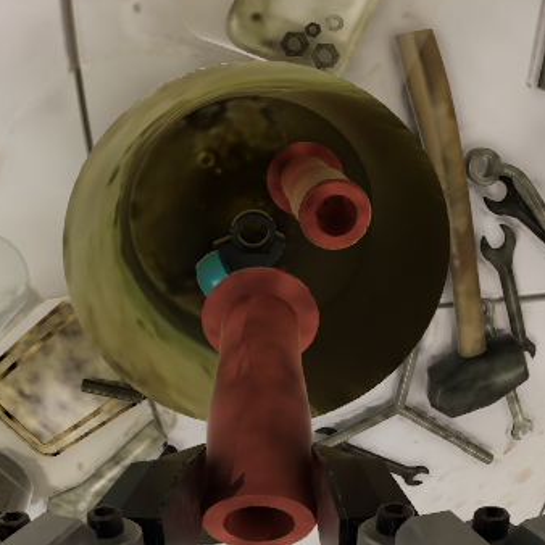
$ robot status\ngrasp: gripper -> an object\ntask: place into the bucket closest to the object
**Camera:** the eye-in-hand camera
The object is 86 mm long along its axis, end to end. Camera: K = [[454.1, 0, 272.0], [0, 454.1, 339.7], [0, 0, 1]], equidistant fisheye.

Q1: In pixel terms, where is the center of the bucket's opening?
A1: (259,269)

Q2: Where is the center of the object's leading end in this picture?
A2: (260,317)

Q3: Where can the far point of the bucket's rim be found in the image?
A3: (278,423)

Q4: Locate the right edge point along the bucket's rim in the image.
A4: (447,251)

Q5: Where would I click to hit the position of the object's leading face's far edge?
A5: (266,361)

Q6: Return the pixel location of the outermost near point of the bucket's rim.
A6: (235,64)

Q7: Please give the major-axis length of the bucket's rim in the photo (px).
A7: 382 px

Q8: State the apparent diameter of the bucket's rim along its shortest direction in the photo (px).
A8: 358 px

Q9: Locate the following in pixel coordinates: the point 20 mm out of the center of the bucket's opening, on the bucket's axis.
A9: (262,289)

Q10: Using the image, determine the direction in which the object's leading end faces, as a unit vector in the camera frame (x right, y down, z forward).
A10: [-0.02, -0.60, 0.80]

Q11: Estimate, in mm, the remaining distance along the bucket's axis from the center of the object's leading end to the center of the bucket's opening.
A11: 21.0 mm

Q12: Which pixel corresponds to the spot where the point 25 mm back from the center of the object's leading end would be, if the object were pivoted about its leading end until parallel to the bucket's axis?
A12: (264,352)

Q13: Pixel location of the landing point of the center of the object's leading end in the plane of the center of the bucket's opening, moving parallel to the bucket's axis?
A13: (257,294)

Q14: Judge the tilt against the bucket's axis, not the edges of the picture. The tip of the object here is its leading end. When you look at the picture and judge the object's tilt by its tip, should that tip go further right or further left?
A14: The tip should go further left.

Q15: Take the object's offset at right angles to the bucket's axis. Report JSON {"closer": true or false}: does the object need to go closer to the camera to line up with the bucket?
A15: {"closer": true}

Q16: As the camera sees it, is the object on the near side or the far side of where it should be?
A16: the far side

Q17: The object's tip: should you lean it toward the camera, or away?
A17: away

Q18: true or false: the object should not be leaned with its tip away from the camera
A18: false

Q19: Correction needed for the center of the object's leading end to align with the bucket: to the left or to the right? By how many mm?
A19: right, 2.0 mm

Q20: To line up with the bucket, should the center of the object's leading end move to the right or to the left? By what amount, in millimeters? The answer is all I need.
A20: right, 2.0 mm
